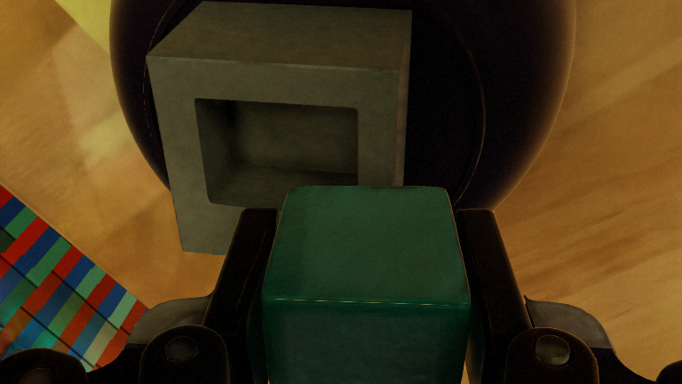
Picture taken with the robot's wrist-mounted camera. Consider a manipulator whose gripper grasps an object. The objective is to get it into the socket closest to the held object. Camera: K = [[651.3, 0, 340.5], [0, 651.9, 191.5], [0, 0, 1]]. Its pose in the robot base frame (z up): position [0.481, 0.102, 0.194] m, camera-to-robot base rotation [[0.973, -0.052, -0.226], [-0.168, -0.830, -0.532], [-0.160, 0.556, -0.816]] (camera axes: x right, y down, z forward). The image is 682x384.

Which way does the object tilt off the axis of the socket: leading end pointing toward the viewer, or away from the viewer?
Away
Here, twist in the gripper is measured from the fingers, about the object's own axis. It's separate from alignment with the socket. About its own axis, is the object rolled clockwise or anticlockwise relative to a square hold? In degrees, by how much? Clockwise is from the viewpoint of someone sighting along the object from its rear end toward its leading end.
Clockwise, 1°
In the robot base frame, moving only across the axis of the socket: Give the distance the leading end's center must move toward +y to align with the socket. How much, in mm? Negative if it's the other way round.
5.8
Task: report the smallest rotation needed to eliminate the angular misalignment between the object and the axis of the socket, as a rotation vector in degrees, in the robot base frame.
[-1, -6, 0]
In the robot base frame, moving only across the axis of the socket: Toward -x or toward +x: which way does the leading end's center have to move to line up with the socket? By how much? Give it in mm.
-x, 24.3 mm
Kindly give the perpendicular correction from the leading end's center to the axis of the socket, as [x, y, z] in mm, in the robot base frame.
[-24.3, 5.8, 0.0]
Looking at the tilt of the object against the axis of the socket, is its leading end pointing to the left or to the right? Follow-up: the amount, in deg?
Left, 6°
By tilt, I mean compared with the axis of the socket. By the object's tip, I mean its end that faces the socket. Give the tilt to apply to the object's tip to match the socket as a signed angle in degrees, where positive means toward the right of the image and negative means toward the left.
+6°
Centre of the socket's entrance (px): (278, 159)
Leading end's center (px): (367, 233)
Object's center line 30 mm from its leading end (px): (364, 339)
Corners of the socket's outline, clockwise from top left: (192, 97), (358, 108), (357, 217), (208, 204)
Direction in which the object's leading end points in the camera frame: [0.05, -0.56, 0.83]
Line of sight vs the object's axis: 37°
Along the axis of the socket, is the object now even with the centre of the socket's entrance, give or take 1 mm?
No
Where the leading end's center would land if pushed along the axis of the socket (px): (380, 174)
